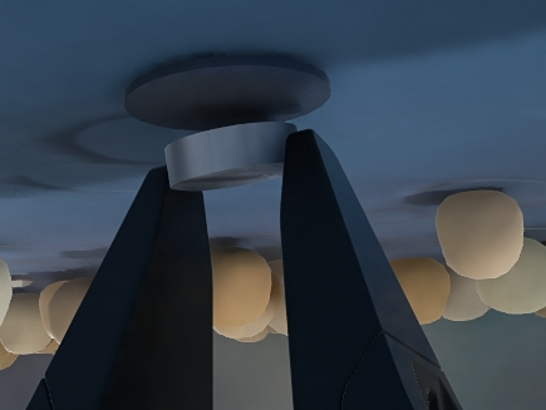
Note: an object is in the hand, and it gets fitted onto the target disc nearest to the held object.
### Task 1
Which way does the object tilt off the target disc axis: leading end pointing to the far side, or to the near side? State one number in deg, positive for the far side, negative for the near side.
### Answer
-5

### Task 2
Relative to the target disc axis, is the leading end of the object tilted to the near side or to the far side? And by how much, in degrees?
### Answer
Near side, 5 deg

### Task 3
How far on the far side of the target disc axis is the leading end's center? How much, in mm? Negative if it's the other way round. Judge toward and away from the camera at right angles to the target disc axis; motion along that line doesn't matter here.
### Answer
4.7

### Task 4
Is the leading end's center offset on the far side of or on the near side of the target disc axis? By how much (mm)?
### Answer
Far side, 4.7 mm

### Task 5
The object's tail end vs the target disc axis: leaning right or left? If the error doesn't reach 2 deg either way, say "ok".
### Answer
Right

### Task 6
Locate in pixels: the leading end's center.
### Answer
[230, 139]

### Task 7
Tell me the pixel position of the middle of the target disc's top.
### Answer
[226, 102]

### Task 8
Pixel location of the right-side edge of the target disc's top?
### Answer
[330, 95]

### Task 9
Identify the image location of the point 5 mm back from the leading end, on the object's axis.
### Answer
[236, 171]

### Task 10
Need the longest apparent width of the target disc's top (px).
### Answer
206 px

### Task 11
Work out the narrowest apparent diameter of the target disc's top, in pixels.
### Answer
64 px

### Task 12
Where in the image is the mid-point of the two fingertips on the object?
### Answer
[246, 152]

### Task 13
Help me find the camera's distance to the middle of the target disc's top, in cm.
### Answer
11.9 cm

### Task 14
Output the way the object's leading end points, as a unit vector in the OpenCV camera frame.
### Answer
[-0.16, -0.97, 0.19]

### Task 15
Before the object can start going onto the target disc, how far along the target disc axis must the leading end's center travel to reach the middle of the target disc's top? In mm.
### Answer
4.3 mm

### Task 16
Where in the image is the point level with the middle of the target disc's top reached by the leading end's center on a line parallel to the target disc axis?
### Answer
[228, 112]

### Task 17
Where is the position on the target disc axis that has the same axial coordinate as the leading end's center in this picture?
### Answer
[228, 130]
